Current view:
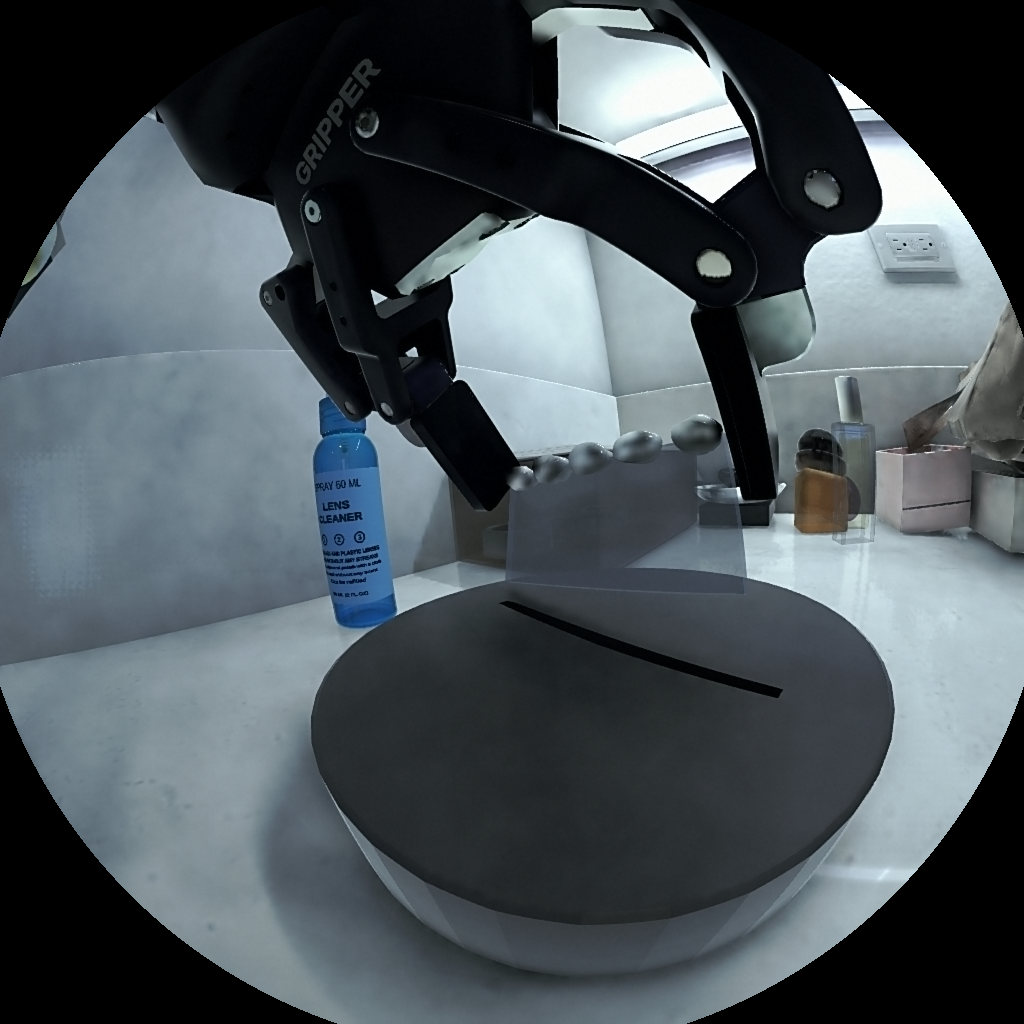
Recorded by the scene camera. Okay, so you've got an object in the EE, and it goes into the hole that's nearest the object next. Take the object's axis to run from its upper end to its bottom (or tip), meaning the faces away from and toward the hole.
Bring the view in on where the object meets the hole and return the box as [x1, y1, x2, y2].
[440, 310, 930, 800]
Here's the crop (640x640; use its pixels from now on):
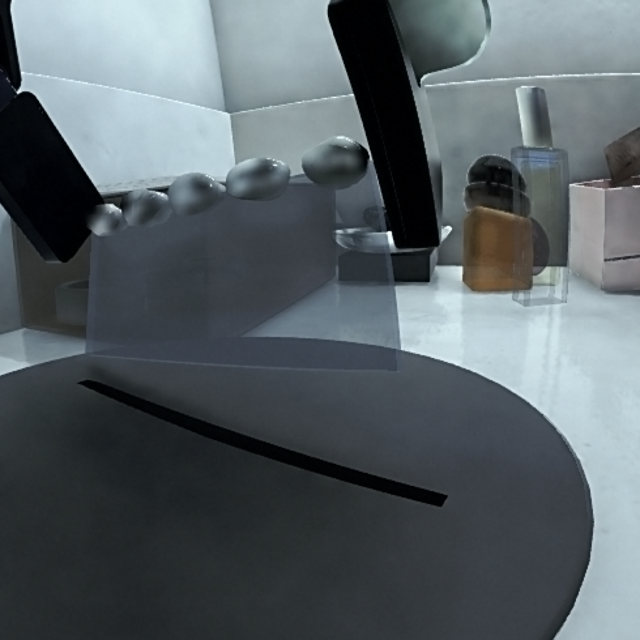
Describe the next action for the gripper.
Swing the object's upper end 11° to the near side, pivoting on its bottom. Move the object 1.6 mm right and 14.6 mm to the near side. Then slide it straight in.
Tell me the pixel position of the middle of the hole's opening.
(213, 432)
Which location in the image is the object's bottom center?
(203, 365)
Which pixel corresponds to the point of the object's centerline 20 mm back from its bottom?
(198, 258)
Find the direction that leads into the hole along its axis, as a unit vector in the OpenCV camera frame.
[0.09, 0.99, 0.10]
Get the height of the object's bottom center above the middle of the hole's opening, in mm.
6.6
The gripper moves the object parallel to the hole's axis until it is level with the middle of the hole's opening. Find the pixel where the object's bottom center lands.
(204, 398)
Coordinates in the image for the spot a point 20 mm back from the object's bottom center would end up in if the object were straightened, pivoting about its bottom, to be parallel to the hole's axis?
(198, 258)
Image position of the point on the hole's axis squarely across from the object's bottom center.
(213, 394)
